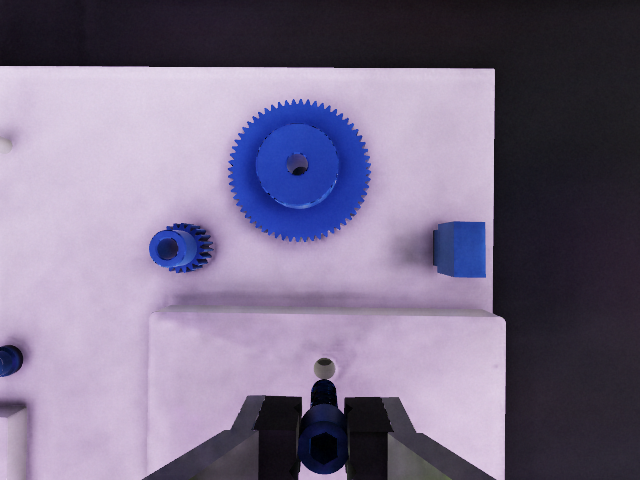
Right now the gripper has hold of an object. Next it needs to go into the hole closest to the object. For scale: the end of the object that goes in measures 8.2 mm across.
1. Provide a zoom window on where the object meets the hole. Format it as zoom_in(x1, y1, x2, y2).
zoom_in(220, 300, 390, 470)
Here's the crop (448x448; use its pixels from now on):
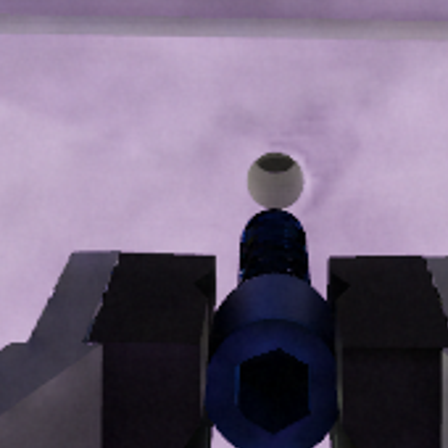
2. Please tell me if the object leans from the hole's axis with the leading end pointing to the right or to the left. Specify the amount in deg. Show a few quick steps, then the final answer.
Leading end at x=273, y=239
20 mm back along its center line: x=272, y=339
If it were straight, that would be at x=273, y=342
The difference has a component of 1.5 px to the left
At about 10.13 px/mm, that's 1.5 / 10.13 = 0.1 mm
Its back end leans asin(0.1 / 20) = 0° that way
So: 0°
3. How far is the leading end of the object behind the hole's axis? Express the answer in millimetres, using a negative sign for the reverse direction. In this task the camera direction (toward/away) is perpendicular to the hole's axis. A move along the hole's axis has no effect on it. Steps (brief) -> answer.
Leading end at x=273, y=239, hole at x=275, y=181
Gap along the axis ≈ 26.8 mm
Pushed straight in, it lands at x=273, y=153
Its miss has a component of 27.7 px toward the viewer
Scale that way ≈ 6.29 px/mm
Offset = 27.7 / 6.29 = 4.4 mm
So: -4.4
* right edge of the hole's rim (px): x=304, y=181
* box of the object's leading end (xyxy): [240, 205, 306, 272]
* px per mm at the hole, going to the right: 6.3
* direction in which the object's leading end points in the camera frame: [0.02, 0.02, 1.00]
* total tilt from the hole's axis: 1°
